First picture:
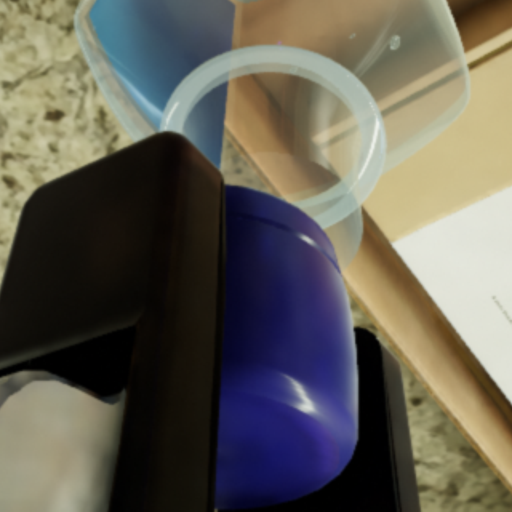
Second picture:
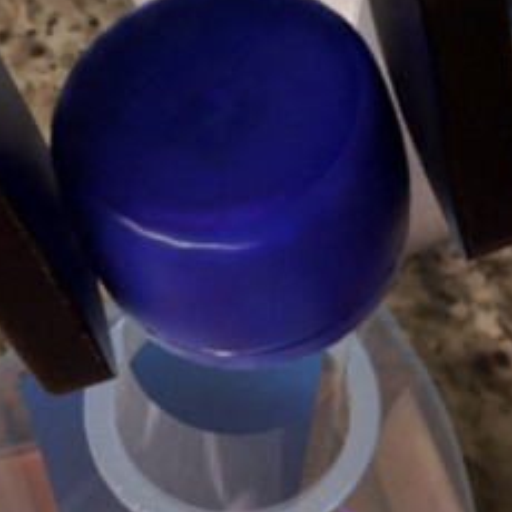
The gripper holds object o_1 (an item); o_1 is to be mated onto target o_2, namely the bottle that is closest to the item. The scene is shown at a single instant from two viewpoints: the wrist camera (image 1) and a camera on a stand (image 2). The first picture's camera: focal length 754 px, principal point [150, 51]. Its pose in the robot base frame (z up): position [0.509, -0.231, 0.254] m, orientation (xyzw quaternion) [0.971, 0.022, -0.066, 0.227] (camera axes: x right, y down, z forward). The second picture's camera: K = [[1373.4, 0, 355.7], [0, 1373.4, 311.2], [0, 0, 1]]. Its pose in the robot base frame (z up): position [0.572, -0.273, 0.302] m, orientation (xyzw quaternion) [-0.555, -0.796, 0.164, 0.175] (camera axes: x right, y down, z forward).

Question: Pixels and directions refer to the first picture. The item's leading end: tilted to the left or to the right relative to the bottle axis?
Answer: left

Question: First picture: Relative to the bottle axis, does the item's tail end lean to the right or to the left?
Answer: right

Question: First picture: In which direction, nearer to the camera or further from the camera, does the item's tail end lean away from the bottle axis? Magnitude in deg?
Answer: 12° further

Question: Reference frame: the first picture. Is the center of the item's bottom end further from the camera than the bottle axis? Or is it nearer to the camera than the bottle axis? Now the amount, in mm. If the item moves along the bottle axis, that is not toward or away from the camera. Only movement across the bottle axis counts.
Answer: 0.6 mm further
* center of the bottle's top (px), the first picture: [270, 228]
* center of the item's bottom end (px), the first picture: [208, 264]
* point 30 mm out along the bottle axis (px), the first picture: [271, 441]
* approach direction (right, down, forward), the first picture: [0.14, -0.44, 0.89]
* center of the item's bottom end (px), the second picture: [258, 235]
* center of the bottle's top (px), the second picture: [237, 329]
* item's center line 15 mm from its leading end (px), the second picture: [228, 149]
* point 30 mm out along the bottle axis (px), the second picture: [245, 165]
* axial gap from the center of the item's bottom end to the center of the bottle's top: 6.8 mm
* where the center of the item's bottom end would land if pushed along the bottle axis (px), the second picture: [256, 268]
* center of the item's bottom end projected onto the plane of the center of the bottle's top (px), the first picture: [212, 227]
